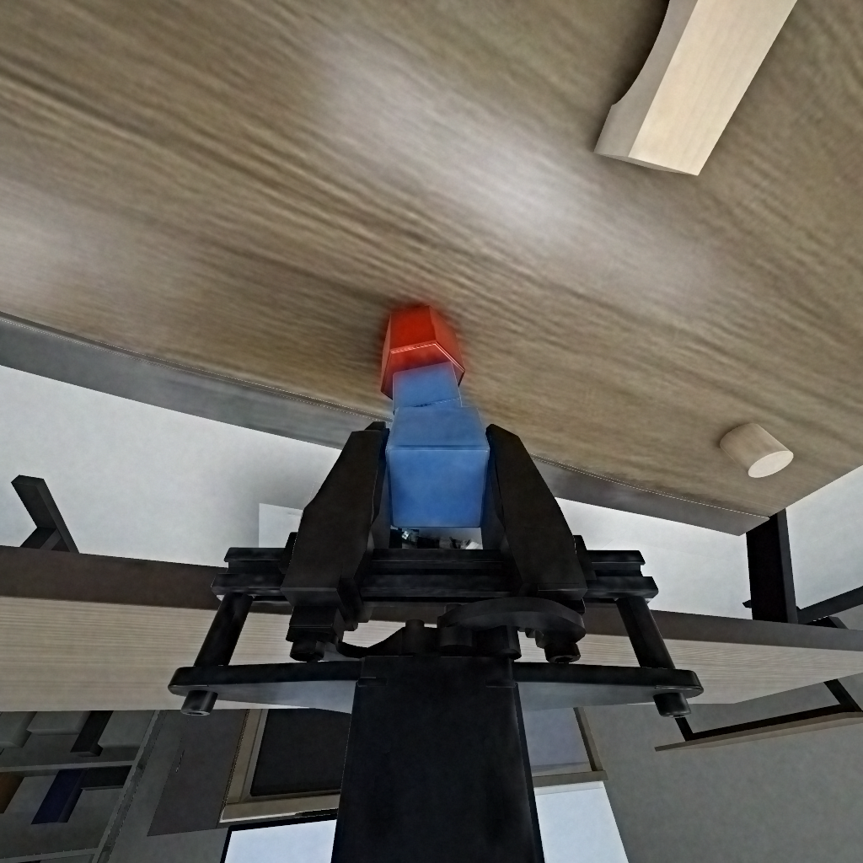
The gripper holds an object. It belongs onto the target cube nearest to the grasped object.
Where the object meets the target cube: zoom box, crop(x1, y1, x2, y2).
crop(270, 340, 540, 610)
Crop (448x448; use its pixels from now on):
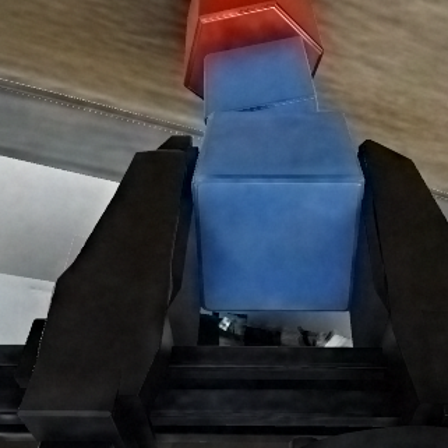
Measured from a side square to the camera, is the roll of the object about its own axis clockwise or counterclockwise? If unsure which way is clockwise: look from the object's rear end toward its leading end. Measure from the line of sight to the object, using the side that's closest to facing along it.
clockwise
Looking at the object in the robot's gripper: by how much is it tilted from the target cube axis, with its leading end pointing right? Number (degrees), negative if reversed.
3
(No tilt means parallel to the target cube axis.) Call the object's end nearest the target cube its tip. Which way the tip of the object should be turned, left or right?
It should be turned to the left.
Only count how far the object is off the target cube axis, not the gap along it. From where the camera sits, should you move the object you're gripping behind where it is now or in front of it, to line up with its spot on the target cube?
Behind
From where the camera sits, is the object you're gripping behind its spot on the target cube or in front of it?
In front
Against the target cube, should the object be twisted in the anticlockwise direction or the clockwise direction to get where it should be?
anticlockwise
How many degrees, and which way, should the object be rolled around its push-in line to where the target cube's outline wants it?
11° counterclockwise.
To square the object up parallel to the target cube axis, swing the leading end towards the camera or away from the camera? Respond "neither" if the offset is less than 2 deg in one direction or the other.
towards
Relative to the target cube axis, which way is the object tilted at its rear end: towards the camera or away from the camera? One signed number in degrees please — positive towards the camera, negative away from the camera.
16
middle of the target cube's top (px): (269, 151)
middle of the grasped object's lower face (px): (275, 172)
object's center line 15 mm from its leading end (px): (276, 207)
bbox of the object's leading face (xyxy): [207, 111, 344, 227]
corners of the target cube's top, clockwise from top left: (201, 117), (317, 95), (330, 182), (229, 200)
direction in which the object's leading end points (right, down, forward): [0.00, -0.44, 0.90]
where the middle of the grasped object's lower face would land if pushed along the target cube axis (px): (270, 127)
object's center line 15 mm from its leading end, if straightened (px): (281, 222)
